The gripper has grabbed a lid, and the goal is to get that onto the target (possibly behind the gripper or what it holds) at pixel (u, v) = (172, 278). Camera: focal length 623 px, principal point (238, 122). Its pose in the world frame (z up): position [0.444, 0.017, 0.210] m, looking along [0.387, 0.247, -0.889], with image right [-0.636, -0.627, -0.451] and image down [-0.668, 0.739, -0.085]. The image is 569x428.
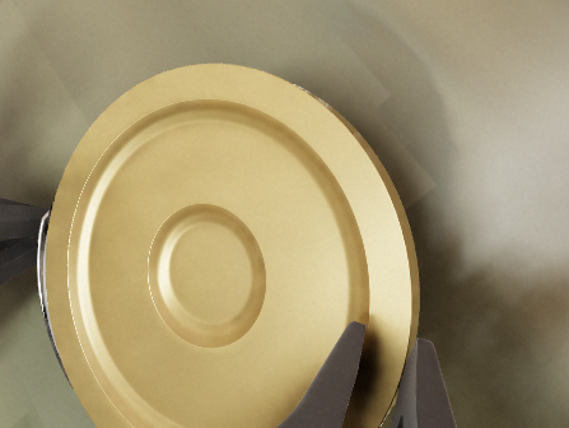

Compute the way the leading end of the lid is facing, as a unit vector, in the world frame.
[-0.04, -0.05, -1.00]
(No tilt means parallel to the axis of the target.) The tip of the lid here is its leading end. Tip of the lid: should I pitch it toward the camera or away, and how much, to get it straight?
Away, 3.5°
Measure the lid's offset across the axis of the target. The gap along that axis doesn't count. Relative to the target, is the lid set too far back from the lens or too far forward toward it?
Too far forward toward the lens, 19.3 mm.
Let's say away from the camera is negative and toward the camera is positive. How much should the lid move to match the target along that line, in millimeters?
-19.3 mm
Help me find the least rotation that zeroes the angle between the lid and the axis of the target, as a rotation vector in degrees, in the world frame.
[3, -2, 0]
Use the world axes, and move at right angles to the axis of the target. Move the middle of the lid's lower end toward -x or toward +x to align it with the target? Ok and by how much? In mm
10.6 mm +x
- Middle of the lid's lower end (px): (215, 271)
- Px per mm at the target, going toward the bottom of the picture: 3.5
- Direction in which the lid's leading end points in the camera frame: [0.50, 0.07, 0.86]
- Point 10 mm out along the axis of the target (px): (153, 283)
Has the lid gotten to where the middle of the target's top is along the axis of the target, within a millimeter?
No
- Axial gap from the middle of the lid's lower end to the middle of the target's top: 8.3 mm
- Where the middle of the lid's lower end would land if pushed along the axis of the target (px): (229, 267)
